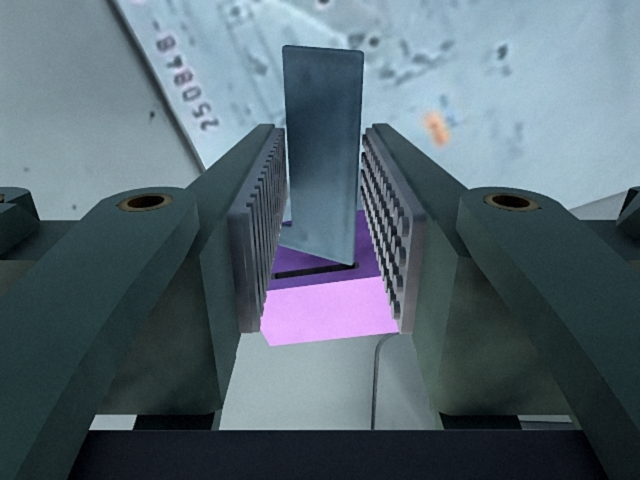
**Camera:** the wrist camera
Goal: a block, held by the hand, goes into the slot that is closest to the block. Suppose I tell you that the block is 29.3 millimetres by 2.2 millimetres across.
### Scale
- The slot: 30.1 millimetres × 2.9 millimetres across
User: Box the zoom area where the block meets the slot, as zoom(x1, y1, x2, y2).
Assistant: zoom(100, 0, 480, 380)
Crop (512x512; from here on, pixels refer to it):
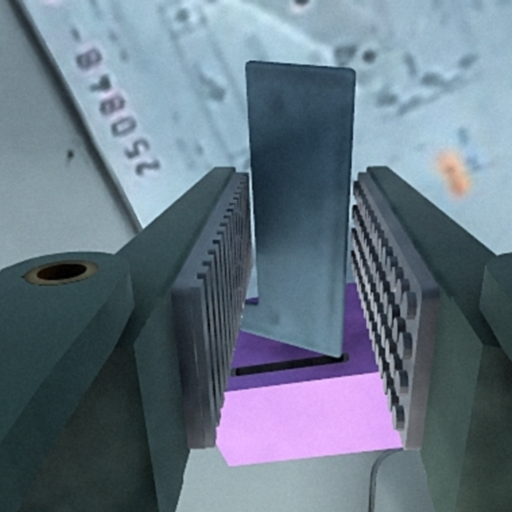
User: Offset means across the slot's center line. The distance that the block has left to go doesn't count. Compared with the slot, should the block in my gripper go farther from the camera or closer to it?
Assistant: It should go farther from the camera.
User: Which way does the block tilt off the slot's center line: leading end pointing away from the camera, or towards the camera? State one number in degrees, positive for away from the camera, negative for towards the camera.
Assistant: -10
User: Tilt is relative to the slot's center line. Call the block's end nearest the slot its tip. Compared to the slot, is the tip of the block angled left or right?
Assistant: Left.
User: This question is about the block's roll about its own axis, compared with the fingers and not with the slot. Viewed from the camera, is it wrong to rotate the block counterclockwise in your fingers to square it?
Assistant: No
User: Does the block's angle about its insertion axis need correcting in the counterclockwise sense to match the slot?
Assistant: Yes.
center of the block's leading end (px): (288, 343)
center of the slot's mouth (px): (288, 365)
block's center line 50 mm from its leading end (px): (294, 144)
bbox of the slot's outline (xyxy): [235, 353, 343, 376]
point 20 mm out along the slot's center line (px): (272, 314)
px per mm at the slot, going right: 3.7
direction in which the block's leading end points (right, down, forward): [-0.03, 0.84, 0.55]
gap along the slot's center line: 10.7 mm
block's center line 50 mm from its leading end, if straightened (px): (234, 171)
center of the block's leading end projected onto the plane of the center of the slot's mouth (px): (296, 369)
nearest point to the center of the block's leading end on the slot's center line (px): (280, 339)
